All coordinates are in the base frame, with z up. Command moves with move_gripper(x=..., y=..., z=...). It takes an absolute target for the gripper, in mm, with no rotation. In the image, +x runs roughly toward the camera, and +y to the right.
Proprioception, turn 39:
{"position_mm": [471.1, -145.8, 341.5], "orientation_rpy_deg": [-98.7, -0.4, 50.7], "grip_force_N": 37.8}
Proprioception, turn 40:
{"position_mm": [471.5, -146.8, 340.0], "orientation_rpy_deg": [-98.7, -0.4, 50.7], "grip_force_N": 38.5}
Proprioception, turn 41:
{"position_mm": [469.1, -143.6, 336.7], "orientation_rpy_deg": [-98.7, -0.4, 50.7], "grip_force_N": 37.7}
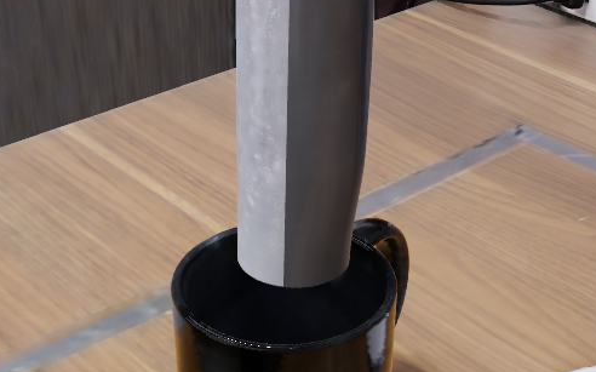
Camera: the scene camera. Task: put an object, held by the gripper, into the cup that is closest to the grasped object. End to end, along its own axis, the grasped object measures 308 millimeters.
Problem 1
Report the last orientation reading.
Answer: [-98.7, -0.4, 50.7]

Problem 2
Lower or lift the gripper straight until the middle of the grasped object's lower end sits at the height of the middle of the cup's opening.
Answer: move_gripper(x=469.1, y=-143.6, z=331.9)

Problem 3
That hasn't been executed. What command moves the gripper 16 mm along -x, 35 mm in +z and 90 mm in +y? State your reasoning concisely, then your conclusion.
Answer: Now at [469.1, -143.6, 336.7]
Move by [-16.0, 90.0, 35.0]
x: 469.1 - 16.0 = 453.1
y: -143.6 + 90.0 = -53.6
z: 336.7 + 35.0 = 371.7
Answer: move_gripper(x=453.1, y=-53.6, z=371.7)
